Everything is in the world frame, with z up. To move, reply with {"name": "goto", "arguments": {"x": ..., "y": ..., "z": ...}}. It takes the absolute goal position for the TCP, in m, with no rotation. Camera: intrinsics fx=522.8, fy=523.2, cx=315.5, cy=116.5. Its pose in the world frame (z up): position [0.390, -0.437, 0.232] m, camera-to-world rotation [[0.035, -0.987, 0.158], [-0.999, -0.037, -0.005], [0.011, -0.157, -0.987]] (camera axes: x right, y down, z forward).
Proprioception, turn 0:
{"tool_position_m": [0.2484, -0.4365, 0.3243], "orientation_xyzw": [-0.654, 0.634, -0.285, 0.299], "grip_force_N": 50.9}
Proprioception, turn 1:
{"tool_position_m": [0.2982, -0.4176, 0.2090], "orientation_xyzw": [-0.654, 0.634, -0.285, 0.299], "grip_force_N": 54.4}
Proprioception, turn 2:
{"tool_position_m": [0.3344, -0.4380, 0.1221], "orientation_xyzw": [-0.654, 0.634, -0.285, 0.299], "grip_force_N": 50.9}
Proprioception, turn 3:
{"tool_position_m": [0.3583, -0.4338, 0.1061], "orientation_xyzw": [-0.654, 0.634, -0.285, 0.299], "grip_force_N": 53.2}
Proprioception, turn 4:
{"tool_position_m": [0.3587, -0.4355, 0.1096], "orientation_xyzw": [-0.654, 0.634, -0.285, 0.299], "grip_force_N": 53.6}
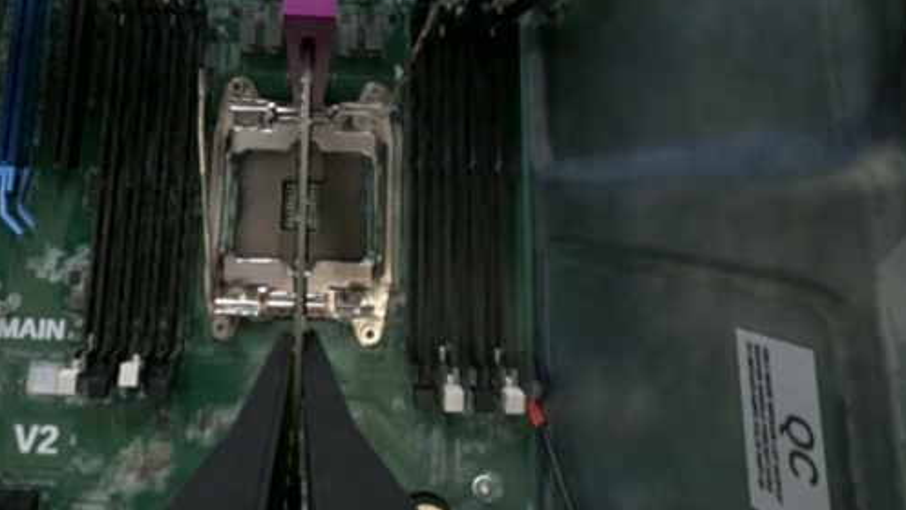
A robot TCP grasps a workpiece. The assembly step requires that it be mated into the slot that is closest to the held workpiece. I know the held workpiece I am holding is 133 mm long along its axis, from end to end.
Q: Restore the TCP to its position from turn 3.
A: {"name": "goto", "arguments": {"x": 0.3583, "y": -0.4338, "z": 0.1061}}
